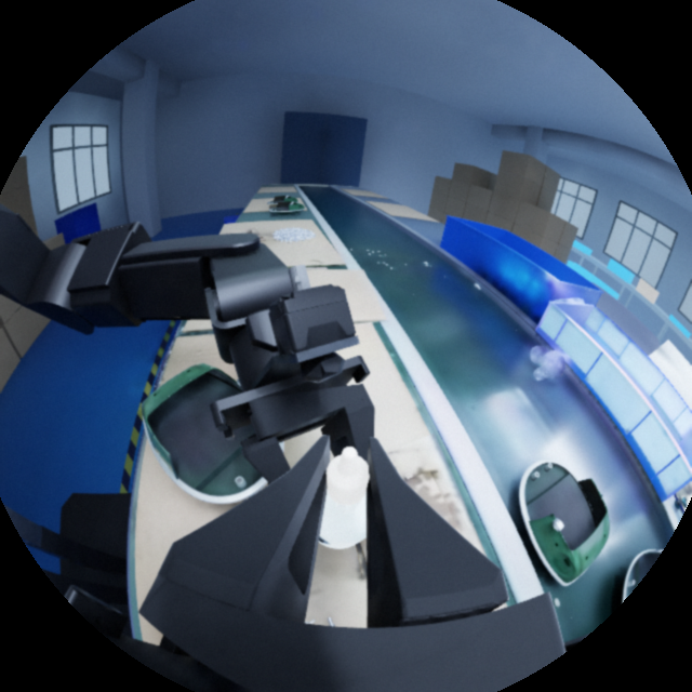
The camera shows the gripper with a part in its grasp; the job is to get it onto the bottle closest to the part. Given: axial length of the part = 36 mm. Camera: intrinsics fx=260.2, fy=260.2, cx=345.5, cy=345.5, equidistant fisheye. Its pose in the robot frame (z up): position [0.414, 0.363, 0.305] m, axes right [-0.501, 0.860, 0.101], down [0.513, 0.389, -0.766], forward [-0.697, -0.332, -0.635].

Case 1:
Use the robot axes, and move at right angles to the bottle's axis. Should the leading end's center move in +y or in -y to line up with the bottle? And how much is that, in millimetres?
+y, 1.8 mm
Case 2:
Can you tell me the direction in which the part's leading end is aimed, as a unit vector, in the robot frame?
[-0.05, 0.09, -0.99]
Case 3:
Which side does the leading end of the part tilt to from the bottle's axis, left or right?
right
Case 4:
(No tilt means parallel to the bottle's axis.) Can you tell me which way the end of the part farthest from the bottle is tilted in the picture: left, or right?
Left
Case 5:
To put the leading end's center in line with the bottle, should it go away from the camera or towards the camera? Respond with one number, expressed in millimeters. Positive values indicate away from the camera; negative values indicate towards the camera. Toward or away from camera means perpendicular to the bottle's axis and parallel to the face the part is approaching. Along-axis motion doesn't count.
4.2
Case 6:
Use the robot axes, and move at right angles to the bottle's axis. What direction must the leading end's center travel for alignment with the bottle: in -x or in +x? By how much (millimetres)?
-x, 4.6 mm
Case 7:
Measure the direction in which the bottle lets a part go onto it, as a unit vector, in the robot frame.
[0.00, 0.00, -1.00]
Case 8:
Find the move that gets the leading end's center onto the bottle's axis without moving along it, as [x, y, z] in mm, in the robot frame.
[-4.6, 1.8, 0.0]
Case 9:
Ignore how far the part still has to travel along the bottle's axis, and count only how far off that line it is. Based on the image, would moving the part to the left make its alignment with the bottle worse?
Yes
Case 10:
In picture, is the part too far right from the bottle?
No
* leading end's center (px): [347, 487]
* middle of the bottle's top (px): [350, 495]
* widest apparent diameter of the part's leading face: 40 px
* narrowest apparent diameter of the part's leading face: 35 px
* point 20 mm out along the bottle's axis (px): [355, 482]
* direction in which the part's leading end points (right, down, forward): [0.00, 0.77, 0.64]
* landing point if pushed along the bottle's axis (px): [342, 500]
